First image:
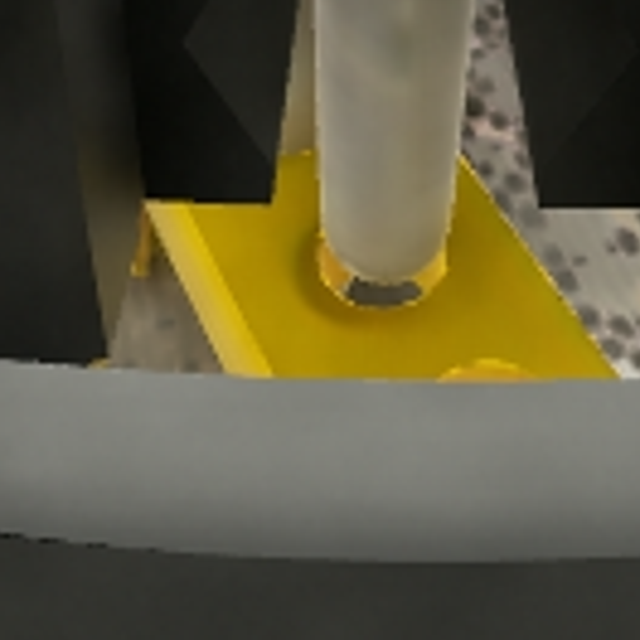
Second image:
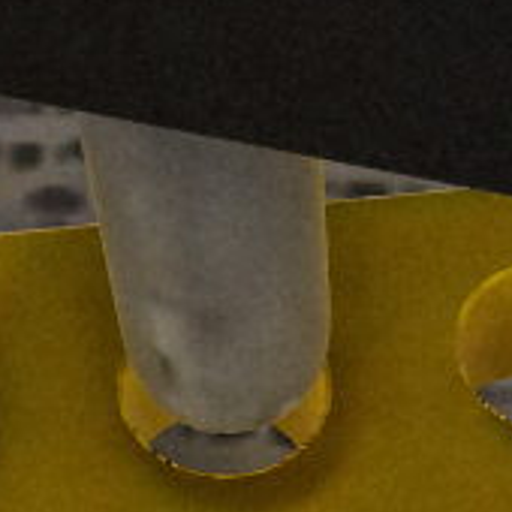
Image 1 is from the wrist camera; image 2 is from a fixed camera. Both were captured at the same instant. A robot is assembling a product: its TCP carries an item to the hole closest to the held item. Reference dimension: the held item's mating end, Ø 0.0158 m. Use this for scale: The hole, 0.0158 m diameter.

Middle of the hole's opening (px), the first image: x=381, y=252
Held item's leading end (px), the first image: x=384, y=248
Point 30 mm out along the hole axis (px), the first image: x=385, y=98
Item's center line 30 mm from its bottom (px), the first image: x=391, y=73
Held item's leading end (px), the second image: x=232, y=372
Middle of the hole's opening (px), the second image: x=225, y=384
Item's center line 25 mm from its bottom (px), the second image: x=207, y=172
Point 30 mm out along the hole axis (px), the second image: x=232, y=154
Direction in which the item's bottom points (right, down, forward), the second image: [-0.02, 0.57, 0.82]
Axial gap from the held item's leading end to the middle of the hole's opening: 1 mm
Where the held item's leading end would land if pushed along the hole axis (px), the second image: x=232, y=382
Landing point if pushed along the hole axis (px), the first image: x=384, y=255
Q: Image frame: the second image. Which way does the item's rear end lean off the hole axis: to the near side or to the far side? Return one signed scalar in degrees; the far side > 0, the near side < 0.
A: 2.2
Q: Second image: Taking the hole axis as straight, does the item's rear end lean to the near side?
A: No
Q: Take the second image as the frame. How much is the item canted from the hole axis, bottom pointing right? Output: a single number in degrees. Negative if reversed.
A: 5.3
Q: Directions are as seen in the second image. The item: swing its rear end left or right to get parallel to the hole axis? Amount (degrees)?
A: Right, 5.3°
